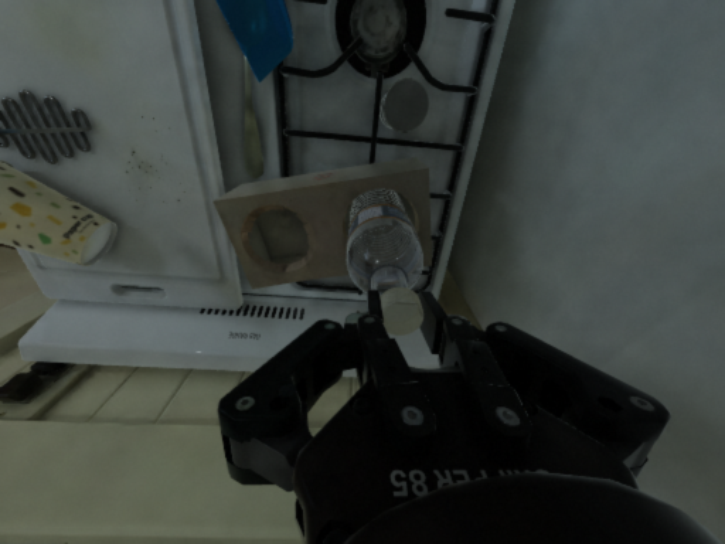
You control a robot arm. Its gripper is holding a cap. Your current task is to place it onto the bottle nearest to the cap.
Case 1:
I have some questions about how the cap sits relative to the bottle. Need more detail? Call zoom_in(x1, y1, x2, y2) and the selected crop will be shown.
zoom_in(320, 230, 470, 380)
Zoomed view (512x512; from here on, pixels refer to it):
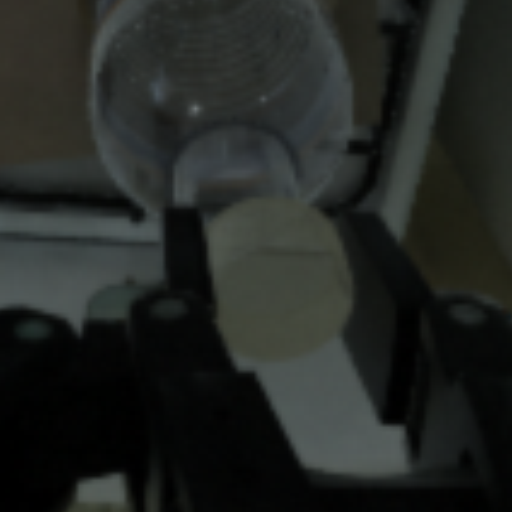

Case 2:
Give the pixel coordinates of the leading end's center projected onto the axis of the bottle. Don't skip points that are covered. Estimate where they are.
(244, 251)

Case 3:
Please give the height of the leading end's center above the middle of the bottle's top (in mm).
14 mm

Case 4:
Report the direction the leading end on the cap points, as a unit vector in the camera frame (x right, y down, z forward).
[-0.02, -0.46, 0.89]

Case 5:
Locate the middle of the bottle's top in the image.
(237, 209)

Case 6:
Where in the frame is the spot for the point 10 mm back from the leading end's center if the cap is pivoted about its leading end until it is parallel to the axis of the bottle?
(274, 295)

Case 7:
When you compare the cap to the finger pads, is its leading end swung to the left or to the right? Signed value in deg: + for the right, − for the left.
0

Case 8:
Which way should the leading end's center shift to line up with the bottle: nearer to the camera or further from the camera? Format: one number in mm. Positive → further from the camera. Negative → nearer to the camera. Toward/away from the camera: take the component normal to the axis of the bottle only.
-3

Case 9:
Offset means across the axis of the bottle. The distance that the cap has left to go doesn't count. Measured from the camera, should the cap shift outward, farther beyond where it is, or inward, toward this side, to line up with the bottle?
Inward

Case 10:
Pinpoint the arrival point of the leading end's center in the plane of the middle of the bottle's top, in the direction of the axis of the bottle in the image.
(259, 218)

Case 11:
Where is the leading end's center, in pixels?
(267, 260)

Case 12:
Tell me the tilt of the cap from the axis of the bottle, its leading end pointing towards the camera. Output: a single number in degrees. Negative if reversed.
-2

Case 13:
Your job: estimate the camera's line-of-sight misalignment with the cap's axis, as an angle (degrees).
36°

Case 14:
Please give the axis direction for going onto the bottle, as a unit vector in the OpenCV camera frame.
[0.00, -0.49, 0.87]
